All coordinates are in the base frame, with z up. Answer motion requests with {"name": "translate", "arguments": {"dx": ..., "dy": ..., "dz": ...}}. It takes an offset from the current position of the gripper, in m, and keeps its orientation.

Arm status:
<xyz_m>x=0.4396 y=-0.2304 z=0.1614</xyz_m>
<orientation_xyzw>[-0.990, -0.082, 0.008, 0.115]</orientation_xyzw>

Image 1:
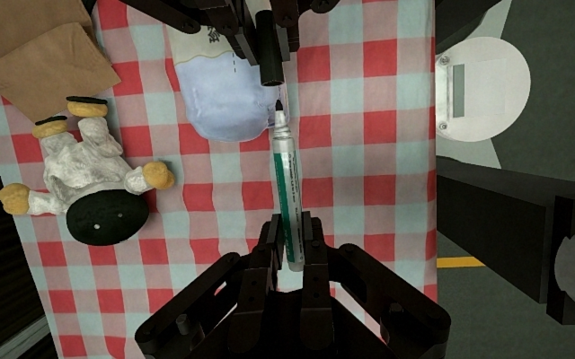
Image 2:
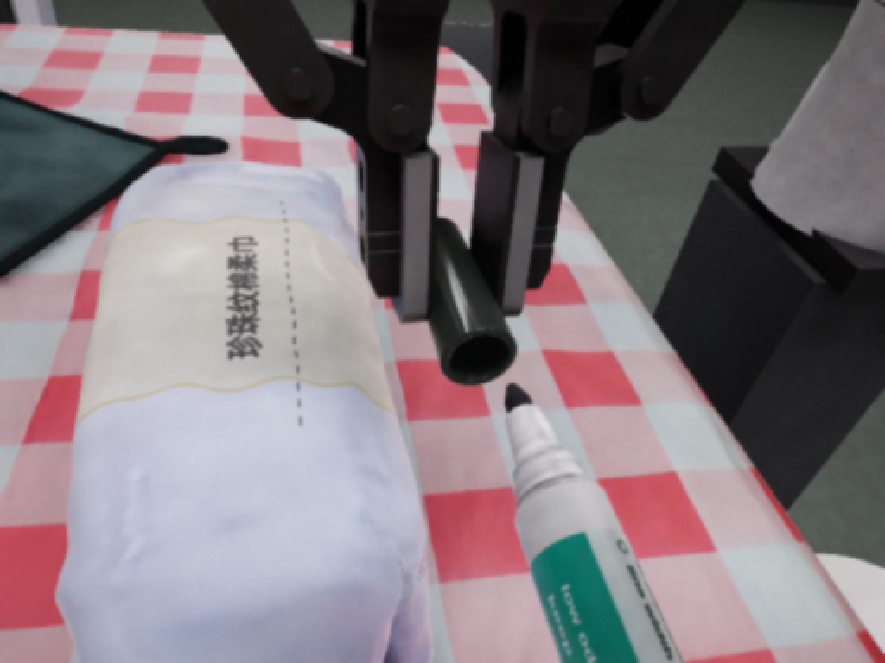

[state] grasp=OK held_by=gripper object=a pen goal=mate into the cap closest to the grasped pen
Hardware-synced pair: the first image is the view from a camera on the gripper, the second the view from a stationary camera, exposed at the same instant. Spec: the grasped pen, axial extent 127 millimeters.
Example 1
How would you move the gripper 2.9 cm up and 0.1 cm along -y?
{"name": "translate", "arguments": {"dx": 0.0000, "dy": -0.0010, "dz": 0.0290}}
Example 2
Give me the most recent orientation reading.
[-0.990, -0.082, 0.008, 0.115]
